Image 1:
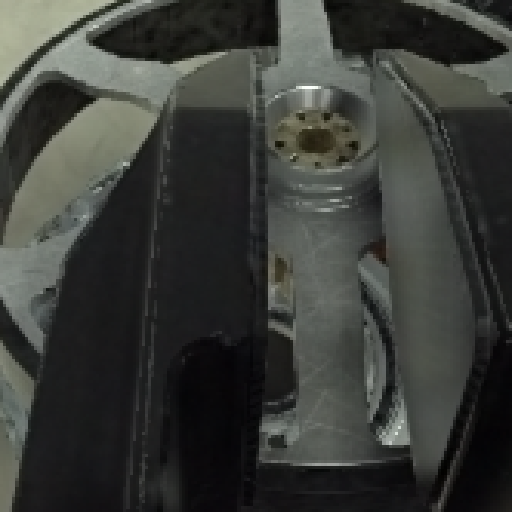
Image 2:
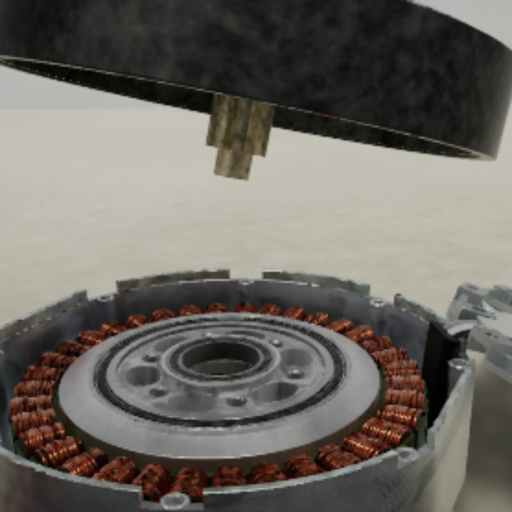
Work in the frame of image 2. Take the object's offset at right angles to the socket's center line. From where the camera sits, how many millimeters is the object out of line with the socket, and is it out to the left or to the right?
3 mm, to the right

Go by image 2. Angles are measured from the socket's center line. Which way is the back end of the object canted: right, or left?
It's canted right.

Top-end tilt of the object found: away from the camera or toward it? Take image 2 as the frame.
The top end is tilted 8° away from the camera.

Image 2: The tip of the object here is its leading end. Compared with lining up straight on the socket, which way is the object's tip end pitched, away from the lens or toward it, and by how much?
Toward the lens, 8°

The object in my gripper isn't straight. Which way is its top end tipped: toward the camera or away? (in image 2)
Away from the camera.

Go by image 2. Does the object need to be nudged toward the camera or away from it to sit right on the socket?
Away from it
